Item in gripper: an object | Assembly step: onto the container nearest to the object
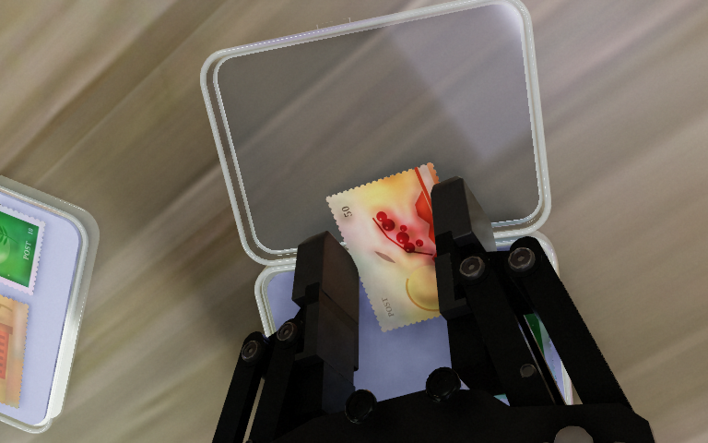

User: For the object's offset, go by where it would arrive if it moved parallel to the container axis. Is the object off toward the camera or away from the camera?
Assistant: toward the camera

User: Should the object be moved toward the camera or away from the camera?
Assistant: away from the camera

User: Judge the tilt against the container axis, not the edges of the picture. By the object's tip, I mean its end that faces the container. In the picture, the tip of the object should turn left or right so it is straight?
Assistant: left

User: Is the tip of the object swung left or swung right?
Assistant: It's swung right.

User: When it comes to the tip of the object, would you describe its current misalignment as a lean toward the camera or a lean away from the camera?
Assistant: Toward

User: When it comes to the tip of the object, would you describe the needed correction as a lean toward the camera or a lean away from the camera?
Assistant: Away

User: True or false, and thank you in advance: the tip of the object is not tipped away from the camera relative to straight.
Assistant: True

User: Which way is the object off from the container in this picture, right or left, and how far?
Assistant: Right, 3.4 mm

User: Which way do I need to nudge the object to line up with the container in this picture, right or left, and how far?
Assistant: Left, 3.4 mm
